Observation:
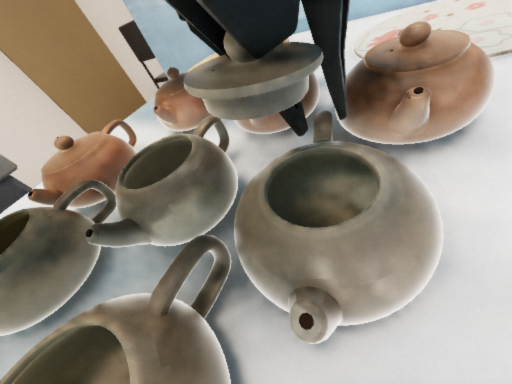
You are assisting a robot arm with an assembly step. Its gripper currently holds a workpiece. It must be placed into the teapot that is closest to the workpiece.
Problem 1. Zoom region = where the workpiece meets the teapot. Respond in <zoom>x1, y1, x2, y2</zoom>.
<zoom>140, 0, 440, 300</zoom>
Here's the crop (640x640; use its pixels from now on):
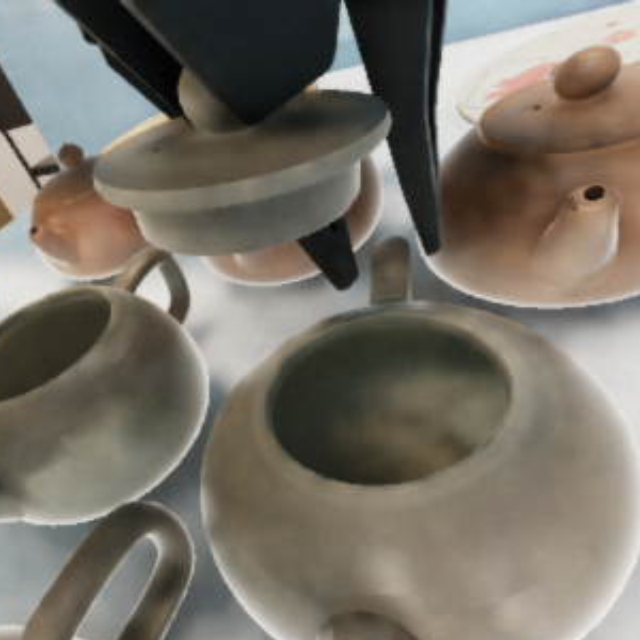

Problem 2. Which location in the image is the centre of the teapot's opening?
(376, 386)

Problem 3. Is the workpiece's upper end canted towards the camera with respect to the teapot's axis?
No

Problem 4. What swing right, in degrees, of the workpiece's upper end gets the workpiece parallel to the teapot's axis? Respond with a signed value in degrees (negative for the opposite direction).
-7

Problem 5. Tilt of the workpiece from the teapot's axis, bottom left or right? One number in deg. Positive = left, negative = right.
+7

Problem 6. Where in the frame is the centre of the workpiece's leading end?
(247, 204)

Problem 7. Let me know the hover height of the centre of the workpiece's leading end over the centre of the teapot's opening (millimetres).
28.8 mm

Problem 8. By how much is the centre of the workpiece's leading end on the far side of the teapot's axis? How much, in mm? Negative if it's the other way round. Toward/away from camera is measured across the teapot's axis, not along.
+20.1

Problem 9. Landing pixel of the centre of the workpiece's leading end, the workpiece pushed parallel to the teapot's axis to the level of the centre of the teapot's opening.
(287, 335)

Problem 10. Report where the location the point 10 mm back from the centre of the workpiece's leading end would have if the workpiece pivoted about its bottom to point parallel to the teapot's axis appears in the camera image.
(227, 139)

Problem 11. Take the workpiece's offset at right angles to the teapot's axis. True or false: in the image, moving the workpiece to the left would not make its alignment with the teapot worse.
False

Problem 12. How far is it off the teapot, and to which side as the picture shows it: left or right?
14.0 mm to the left

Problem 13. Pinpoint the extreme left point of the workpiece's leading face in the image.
(143, 224)
